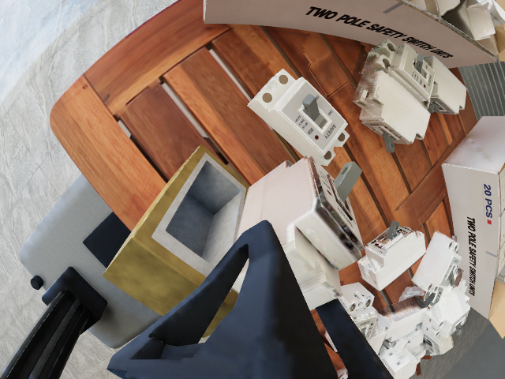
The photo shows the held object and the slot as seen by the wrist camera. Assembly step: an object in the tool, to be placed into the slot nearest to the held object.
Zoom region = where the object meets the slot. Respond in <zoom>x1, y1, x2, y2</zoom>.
<zoom>110, 79, 410, 379</zoom>
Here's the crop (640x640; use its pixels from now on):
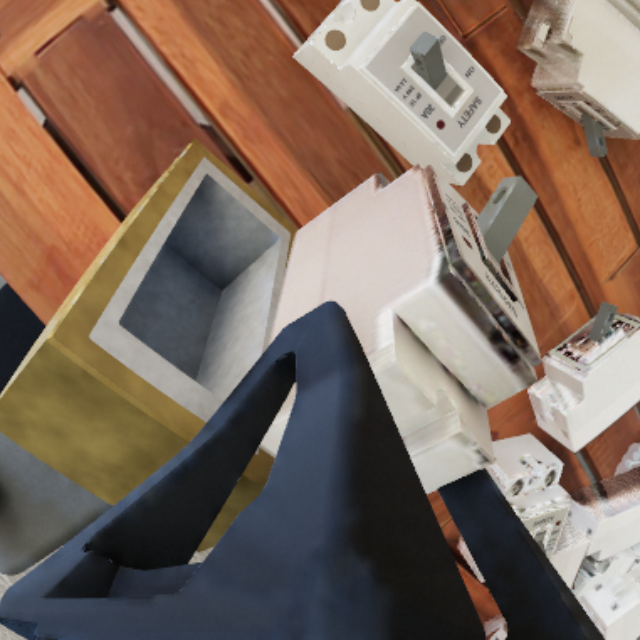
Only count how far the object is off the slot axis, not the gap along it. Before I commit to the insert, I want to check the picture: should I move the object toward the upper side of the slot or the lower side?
Move it toward the upper side in the picture.
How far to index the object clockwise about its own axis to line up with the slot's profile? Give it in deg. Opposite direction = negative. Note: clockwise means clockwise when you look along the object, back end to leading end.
-0.9
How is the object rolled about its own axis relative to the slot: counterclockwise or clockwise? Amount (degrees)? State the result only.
clockwise, 0.9 deg
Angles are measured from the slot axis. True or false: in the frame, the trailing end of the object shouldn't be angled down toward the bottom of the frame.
True
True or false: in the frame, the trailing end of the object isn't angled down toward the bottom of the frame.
False
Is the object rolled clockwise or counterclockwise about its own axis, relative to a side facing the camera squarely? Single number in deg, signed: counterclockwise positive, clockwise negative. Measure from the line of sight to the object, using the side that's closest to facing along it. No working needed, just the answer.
32.6
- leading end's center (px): (324,355)
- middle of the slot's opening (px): (222,273)
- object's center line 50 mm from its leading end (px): (491,248)
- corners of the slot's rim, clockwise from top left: (206,173), (286,242), (249,418), (117,323)
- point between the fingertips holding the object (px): (368,368)
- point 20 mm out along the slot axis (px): (271,229)
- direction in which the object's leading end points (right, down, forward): [-0.73, 0.55, 0.40]
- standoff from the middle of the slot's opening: 11.8 mm
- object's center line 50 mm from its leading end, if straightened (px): (484,238)
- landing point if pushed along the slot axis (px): (293,377)
